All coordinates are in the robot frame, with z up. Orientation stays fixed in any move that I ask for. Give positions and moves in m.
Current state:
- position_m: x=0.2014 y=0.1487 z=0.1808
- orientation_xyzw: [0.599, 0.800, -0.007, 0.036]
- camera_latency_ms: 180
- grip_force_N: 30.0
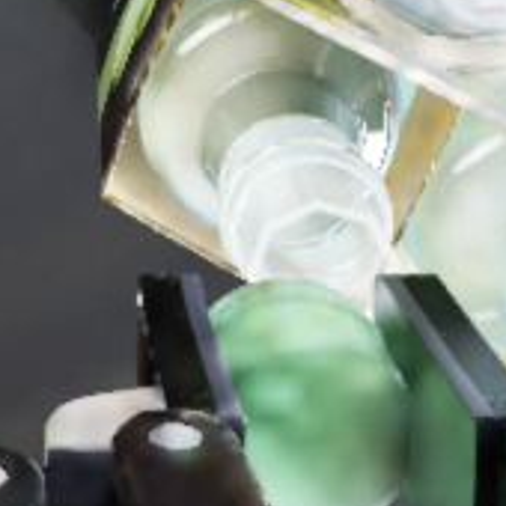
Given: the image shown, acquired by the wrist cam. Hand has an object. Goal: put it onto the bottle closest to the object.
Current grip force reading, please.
30.0 N
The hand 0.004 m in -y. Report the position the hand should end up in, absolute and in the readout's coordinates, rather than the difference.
x=0.2014 y=0.1447 z=0.1808
